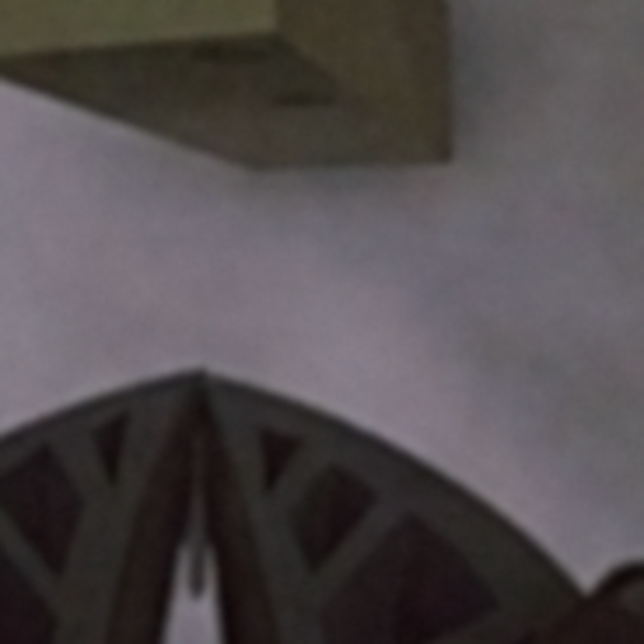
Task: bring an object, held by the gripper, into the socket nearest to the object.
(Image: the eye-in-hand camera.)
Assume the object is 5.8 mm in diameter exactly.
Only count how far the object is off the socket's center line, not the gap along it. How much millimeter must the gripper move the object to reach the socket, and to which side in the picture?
2.6 mm to the right
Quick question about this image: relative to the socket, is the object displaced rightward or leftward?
It's displaced leftward.
